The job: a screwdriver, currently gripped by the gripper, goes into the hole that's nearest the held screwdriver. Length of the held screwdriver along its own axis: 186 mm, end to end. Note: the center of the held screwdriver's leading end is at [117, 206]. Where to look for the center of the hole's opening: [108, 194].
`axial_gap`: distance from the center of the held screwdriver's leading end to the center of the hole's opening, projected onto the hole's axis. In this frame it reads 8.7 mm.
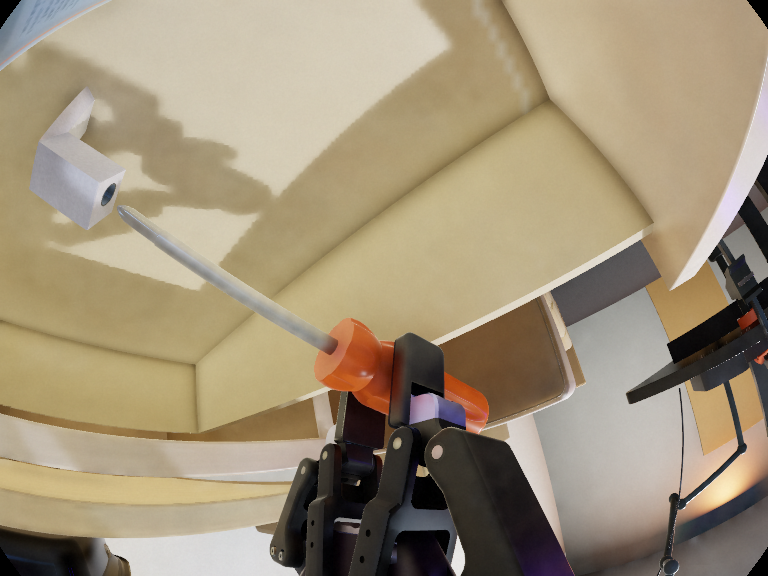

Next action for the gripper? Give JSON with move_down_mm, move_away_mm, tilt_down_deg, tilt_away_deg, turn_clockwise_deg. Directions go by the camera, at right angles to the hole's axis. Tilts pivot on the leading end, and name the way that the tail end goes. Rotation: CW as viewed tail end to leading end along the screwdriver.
{"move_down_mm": -1.8, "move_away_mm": 6.1, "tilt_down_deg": -4, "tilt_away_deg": 4, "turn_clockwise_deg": 0}
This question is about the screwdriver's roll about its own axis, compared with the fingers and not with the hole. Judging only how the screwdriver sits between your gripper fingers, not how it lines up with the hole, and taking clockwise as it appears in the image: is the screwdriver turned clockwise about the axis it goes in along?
Yes
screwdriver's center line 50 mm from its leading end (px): [221, 279]
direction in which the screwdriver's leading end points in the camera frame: [-0.76, -0.52, -0.39]
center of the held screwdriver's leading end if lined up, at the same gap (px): [124, 205]
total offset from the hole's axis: 6.3 mm
